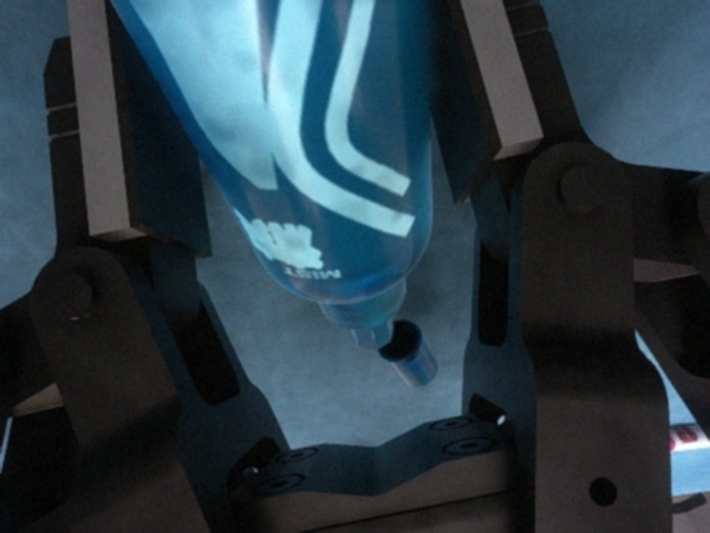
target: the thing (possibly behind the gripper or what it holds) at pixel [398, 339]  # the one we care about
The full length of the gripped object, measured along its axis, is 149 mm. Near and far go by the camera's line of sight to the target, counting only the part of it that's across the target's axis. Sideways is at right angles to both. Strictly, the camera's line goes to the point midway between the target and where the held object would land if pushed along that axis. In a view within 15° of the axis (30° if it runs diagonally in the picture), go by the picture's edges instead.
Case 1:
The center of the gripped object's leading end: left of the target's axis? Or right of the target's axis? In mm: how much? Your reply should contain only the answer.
5.5 mm left
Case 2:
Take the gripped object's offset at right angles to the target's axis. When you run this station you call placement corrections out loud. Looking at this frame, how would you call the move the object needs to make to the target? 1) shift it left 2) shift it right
2
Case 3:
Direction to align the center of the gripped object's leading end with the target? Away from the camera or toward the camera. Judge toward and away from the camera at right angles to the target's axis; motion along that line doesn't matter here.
Away
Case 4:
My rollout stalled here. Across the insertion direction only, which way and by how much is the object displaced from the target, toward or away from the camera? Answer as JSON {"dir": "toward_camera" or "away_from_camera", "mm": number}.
{"dir": "toward_camera", "mm": 6.1}
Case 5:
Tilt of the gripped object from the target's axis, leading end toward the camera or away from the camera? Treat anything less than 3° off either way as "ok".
Away
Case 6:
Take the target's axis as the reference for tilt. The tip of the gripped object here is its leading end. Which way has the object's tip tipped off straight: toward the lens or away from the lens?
Away from the lens, by 9.9°.
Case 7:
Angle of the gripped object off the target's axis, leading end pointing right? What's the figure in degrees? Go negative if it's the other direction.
-10.8
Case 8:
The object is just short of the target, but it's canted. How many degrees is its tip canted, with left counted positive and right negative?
+10.8°
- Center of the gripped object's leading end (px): (373, 331)
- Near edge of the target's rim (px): (408, 353)
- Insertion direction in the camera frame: [0.41, 0.60, 0.69]
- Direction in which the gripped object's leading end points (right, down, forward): [0.17, 0.60, 0.78]
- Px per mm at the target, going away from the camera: 2.2
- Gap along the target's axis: 20.4 mm
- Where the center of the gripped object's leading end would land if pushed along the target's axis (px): (394, 359)
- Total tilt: 14.6°
